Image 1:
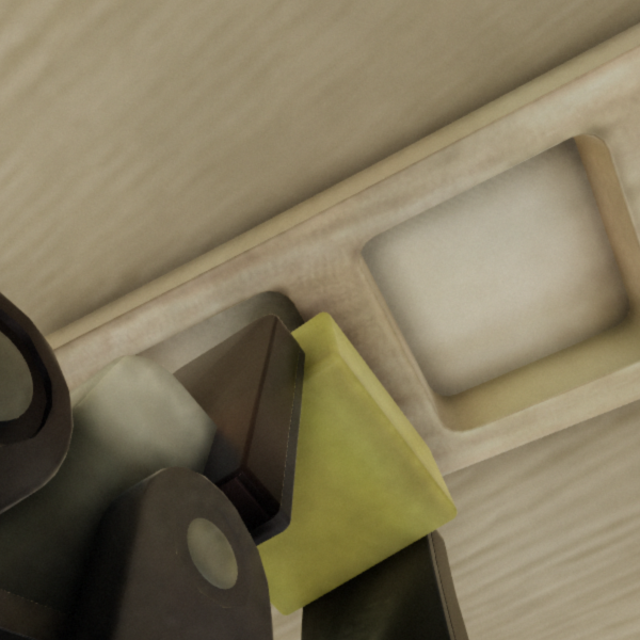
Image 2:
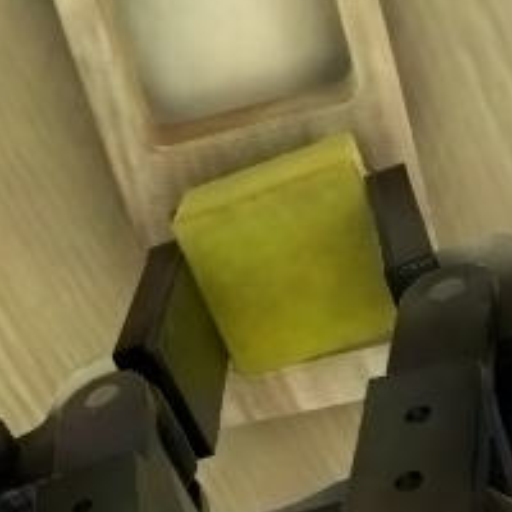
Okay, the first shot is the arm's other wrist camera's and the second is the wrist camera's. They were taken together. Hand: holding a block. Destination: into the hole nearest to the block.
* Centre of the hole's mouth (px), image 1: [240, 423]
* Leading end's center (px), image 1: [302, 431]
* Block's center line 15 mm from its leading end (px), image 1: [307, 488]
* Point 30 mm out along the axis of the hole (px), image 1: [210, 559]
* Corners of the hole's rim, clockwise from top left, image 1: [85, 379], [282, 282], [388, 466], [206, 538]
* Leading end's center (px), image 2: [298, 237]
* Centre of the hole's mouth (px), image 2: [298, 276]
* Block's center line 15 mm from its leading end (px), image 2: [295, 271]
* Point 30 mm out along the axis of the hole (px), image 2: [300, 367]
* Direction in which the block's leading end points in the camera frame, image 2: [0.11, -0.26, 0.96]
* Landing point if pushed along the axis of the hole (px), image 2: [297, 222]
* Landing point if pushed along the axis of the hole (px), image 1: [303, 411]
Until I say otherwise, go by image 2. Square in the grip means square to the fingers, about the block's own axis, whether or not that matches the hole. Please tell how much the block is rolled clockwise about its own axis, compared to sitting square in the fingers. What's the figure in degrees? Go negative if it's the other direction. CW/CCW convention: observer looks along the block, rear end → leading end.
-1
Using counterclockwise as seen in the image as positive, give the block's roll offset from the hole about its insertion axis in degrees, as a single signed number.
7
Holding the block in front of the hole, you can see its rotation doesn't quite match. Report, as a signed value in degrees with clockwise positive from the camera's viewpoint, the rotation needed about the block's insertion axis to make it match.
+7 degrees
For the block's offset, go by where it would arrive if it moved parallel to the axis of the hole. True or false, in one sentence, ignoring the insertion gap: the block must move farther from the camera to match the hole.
True, it must move farther from the camera.
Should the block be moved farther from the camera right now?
Yes
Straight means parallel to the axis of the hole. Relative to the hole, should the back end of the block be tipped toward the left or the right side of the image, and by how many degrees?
Toward the right side, 3 degrees
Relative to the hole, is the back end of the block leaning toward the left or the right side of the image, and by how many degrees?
Toward the left side, 3 degrees
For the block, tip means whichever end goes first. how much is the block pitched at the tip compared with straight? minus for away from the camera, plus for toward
-5°
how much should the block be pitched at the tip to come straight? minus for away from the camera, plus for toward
+5°
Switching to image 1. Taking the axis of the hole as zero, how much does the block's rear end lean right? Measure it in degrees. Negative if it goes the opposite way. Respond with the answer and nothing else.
4
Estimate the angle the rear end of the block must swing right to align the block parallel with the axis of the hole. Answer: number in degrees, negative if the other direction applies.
-4
